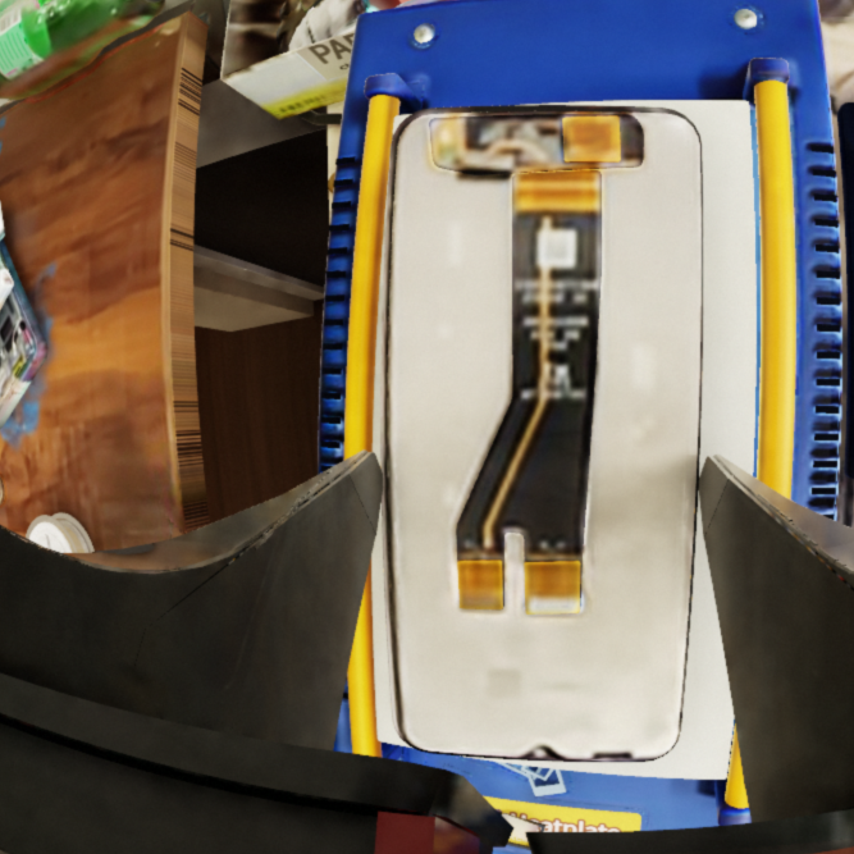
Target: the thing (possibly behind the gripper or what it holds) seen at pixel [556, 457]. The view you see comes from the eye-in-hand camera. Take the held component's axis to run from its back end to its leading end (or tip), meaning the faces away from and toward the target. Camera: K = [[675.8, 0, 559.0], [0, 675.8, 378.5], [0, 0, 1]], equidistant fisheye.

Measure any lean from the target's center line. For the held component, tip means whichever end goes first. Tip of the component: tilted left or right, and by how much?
Left by 9°
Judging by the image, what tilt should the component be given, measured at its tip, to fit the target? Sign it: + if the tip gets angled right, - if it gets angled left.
9°
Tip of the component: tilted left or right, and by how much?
Left by 9°
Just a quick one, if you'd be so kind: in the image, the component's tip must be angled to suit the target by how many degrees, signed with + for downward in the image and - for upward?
+3°
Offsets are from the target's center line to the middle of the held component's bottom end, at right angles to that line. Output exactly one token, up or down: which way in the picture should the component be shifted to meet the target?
down
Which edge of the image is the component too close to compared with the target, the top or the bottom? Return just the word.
top
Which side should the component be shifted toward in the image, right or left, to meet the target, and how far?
Left, 1.5 mm
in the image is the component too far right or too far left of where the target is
too far right
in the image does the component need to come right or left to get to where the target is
left
